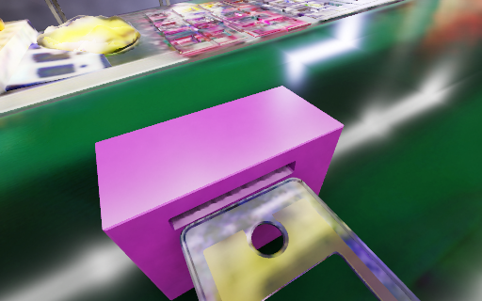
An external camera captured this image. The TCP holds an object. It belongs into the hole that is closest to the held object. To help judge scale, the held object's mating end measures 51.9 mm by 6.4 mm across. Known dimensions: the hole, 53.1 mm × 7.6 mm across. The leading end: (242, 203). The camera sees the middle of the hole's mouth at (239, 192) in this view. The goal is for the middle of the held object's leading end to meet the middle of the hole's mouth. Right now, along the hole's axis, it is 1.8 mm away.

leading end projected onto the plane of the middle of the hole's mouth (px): (240, 199)
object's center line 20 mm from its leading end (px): (272, 248)

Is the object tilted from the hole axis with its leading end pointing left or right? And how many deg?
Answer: 1° right

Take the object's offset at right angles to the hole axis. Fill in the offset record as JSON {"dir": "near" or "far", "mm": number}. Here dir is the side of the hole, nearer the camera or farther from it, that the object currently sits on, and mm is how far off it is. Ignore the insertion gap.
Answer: {"dir": "far", "mm": 5}

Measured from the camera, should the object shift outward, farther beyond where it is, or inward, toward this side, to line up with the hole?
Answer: Inward
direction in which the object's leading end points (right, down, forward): [-0.48, -0.58, 0.66]
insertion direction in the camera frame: [-0.49, -0.59, 0.65]
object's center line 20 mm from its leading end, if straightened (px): (272, 248)

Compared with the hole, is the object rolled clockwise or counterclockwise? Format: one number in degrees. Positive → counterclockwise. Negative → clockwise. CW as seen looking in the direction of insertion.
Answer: -1
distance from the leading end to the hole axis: 5 mm
